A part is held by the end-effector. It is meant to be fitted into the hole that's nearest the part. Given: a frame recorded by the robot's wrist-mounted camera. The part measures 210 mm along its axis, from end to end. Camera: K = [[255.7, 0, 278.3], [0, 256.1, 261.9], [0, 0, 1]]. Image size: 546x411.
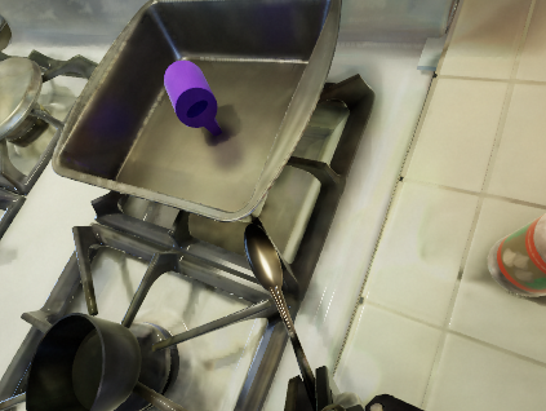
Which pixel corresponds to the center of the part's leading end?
(249, 224)
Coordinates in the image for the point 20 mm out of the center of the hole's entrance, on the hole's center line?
(204, 124)
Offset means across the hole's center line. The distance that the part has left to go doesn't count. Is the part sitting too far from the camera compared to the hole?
Yes
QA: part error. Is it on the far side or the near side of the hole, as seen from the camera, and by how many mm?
Far side, 10.9 mm
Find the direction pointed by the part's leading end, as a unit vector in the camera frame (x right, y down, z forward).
[-0.36, -0.84, 0.40]
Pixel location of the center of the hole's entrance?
(197, 109)
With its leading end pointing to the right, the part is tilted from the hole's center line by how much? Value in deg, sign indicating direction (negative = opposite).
2
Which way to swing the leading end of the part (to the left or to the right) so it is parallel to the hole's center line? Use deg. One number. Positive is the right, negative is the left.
-2
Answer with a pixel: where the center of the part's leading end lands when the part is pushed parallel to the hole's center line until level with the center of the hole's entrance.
(201, 119)
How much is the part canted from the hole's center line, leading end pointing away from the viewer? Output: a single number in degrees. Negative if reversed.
4
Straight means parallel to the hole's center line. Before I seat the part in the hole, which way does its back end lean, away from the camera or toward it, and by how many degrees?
Toward the camera, by 4 degrees.
